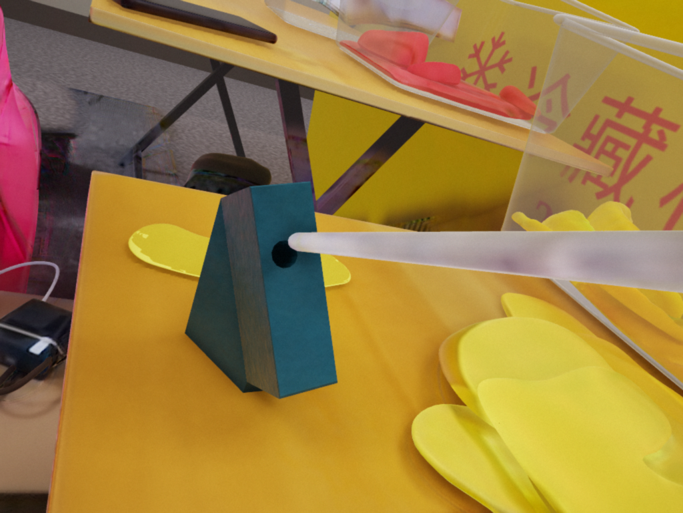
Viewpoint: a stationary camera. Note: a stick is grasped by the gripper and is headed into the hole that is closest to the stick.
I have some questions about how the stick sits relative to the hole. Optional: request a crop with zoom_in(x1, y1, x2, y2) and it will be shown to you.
zoom_in(230, 180, 330, 280)
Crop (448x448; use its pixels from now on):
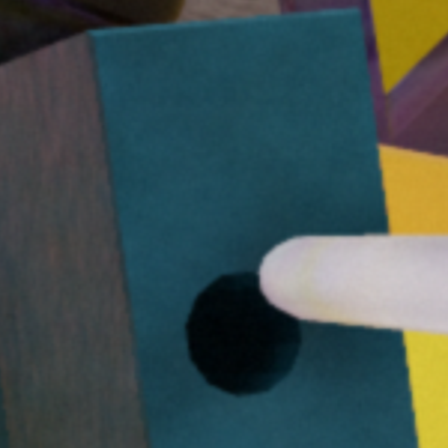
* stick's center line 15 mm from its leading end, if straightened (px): (389, 263)

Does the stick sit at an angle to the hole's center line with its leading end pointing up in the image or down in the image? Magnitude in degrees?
up, 4°

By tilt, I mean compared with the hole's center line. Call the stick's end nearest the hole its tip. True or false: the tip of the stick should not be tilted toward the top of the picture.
True
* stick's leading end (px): (282, 276)

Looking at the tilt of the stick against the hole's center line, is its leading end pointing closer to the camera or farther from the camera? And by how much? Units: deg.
closer, 2°

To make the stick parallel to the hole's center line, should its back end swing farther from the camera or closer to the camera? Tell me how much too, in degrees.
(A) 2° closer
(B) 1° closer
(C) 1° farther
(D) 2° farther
A
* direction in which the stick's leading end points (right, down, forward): [-0.51, -0.04, 0.86]
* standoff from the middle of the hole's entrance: 1 mm
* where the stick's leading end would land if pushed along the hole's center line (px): (278, 276)

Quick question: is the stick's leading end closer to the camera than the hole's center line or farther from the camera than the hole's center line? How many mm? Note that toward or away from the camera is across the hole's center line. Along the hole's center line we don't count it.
farther, 3 mm

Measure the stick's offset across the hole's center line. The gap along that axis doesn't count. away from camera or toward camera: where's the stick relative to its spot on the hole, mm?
away from camera, 3 mm
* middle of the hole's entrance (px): (244, 333)

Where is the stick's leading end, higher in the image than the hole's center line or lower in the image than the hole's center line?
higher

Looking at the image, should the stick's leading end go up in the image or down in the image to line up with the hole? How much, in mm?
down, 3 mm
